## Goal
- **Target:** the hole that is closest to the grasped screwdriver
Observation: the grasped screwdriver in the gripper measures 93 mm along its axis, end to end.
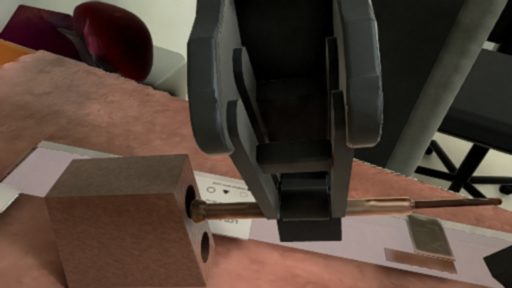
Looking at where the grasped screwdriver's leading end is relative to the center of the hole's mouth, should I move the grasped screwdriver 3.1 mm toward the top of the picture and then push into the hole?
Yes. It's already straight, so go ahead.

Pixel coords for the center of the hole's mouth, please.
(190,201)

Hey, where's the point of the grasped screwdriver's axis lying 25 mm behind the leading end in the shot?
(268,208)

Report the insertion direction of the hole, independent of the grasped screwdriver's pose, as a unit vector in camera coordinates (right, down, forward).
[-0.99, 0.05, 0.14]

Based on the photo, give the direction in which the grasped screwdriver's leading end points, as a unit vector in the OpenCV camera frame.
[-0.99, 0.06, 0.16]

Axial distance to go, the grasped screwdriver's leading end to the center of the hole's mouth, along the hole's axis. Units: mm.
1.0 mm

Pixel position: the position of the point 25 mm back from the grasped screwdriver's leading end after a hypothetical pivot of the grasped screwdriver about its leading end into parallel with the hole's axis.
(269,209)

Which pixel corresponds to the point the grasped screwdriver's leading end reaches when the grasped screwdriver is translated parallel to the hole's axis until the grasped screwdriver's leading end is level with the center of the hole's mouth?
(190,211)
